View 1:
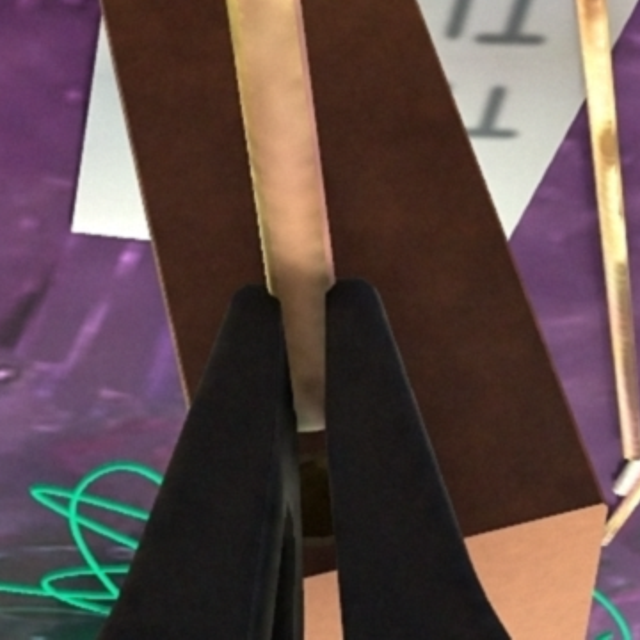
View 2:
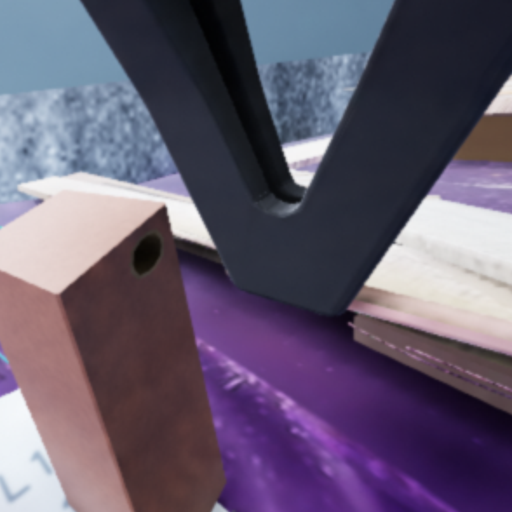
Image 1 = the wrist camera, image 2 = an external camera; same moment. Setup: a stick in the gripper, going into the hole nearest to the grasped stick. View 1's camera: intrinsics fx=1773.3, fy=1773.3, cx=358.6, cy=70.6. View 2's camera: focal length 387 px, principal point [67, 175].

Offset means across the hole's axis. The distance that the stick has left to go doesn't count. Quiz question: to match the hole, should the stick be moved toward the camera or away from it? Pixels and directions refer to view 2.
Away from it
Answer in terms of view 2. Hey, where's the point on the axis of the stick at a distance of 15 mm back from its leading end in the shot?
[337, 292]
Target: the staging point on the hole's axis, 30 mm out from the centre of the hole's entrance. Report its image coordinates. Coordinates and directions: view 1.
[306, 307]
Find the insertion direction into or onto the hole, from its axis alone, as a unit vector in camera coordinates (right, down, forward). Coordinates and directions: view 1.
[0.03, 0.65, 0.76]
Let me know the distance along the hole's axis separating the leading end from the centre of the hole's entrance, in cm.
1.79
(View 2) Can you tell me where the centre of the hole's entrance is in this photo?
[147, 253]
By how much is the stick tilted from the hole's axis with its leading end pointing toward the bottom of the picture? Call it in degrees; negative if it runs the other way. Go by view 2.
-2
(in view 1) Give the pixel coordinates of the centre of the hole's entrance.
[323, 497]
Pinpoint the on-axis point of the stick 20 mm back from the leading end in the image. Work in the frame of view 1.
[298, 259]
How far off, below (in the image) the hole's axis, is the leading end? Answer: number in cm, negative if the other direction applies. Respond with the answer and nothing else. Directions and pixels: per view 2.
-0.17
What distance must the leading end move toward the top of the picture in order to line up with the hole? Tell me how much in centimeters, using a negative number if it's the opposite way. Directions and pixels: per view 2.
-0.17
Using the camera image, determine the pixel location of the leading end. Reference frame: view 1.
[319, 415]
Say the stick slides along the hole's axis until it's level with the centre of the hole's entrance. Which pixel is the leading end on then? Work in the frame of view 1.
[328, 519]
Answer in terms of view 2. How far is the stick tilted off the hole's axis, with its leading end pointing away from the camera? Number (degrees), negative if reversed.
-3
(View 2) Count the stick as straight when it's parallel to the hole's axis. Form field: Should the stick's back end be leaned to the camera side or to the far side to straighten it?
The back end should be leaned 3° to the camera side.
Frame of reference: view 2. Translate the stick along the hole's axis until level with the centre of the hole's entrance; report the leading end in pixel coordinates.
[145, 244]
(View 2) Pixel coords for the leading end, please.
[232, 264]
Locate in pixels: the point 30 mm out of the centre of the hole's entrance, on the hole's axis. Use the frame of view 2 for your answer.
[314, 295]
